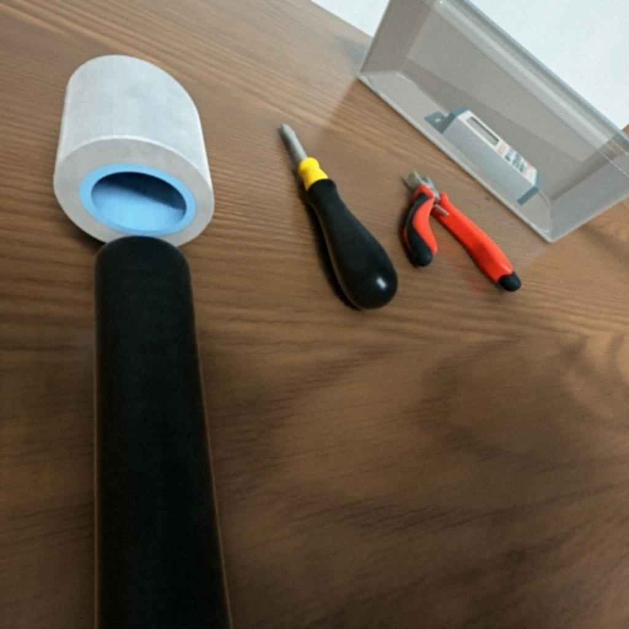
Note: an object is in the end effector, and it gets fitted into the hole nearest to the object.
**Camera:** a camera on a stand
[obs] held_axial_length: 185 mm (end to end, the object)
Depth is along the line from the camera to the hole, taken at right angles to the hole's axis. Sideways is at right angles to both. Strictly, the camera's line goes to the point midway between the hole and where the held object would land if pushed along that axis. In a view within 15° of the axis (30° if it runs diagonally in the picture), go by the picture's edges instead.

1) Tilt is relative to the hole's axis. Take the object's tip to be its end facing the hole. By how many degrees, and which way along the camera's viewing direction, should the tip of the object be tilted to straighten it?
6° toward the camera
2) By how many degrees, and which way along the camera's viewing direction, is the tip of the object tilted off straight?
6° away from the camera
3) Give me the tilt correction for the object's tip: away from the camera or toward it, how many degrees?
Toward the camera, 6°
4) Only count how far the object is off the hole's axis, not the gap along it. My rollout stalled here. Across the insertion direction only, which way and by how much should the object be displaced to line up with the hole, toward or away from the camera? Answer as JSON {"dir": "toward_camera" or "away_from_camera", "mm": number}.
{"dir": "toward_camera", "mm": 1}
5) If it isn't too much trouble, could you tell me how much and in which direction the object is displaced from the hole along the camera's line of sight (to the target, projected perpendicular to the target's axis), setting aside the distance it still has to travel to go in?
1 mm away from the camera
